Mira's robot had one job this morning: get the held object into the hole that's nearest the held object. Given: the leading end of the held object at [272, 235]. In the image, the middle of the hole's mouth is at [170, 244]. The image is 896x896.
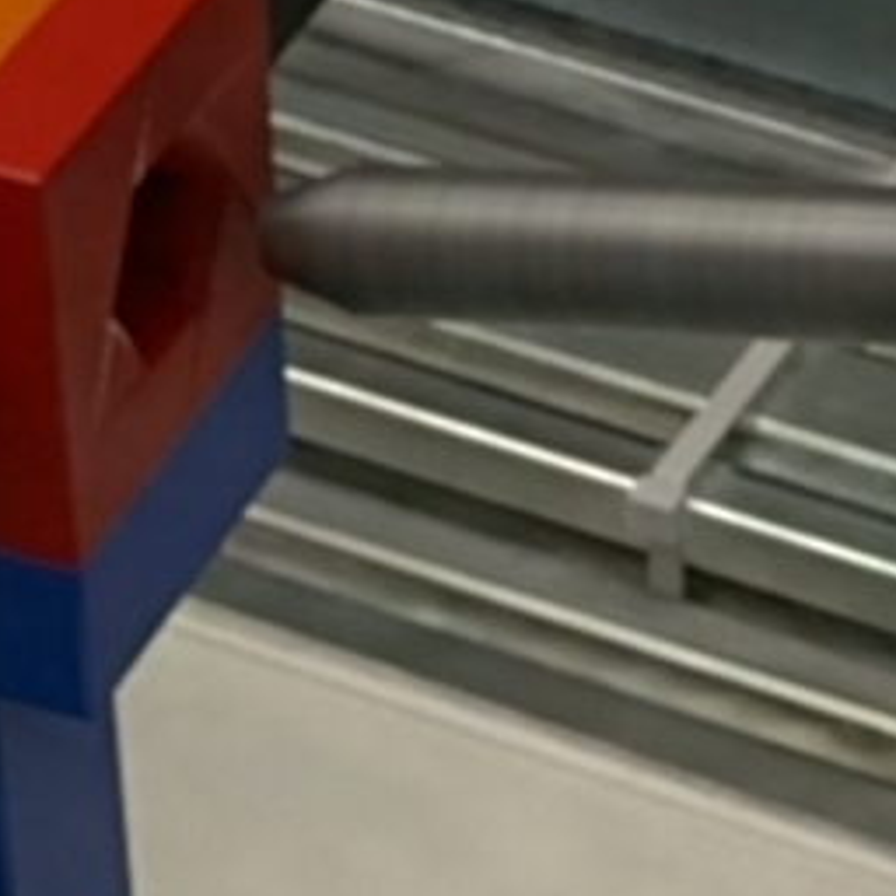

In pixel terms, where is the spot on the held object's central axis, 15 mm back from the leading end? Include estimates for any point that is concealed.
[628, 253]
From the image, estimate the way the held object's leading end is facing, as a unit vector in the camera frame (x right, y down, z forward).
[-0.95, -0.06, 0.32]
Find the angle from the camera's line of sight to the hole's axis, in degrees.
67.6°
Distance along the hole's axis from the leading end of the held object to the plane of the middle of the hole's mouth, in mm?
1.9 mm
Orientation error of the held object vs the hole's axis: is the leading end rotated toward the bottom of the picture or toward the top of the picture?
down
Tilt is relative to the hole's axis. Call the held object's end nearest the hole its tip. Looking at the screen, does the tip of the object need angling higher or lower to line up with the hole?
Higher
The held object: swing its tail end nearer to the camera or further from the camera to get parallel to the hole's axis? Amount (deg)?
further, 8.6°
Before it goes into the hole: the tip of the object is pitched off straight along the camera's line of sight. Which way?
Away from the lens
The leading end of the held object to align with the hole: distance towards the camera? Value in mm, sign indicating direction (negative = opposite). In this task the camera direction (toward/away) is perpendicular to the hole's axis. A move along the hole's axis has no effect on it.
+4.8
